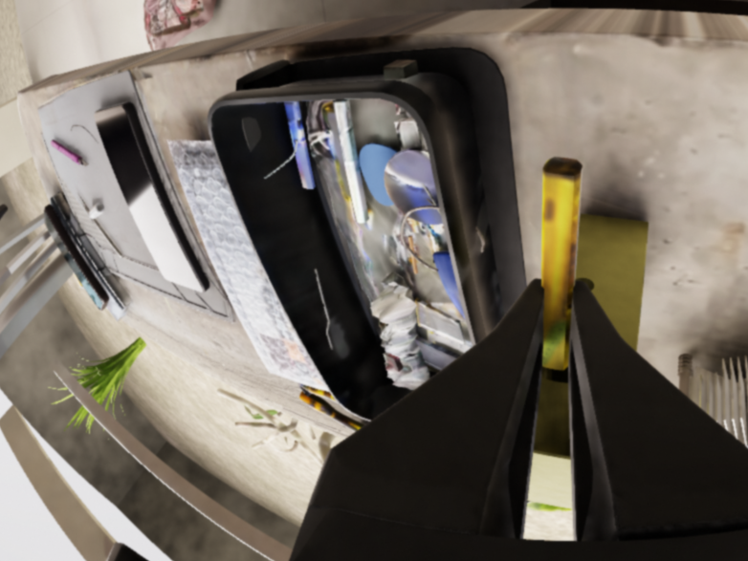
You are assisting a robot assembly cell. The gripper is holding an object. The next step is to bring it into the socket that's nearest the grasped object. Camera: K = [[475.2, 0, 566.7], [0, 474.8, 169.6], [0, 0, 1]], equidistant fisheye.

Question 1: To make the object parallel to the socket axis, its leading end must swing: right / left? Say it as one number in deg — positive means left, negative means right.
0

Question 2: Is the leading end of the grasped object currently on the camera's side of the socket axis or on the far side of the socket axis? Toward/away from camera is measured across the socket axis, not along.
far side

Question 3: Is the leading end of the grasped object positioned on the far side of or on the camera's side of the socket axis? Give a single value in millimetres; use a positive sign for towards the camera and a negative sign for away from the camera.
-2

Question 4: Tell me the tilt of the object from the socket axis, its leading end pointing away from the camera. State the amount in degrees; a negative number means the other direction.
1

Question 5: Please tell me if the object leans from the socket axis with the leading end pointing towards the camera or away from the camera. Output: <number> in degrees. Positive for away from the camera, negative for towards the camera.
1
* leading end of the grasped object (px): (555, 362)
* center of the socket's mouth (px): (560, 371)
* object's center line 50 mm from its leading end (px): (561, 212)
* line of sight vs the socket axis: 38 deg
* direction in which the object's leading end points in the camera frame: [-0.04, 0.87, 0.48]
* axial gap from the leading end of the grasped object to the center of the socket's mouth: 2 mm
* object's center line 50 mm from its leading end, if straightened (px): (559, 210)
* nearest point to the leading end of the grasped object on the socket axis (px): (560, 367)
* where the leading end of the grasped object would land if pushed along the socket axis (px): (555, 366)
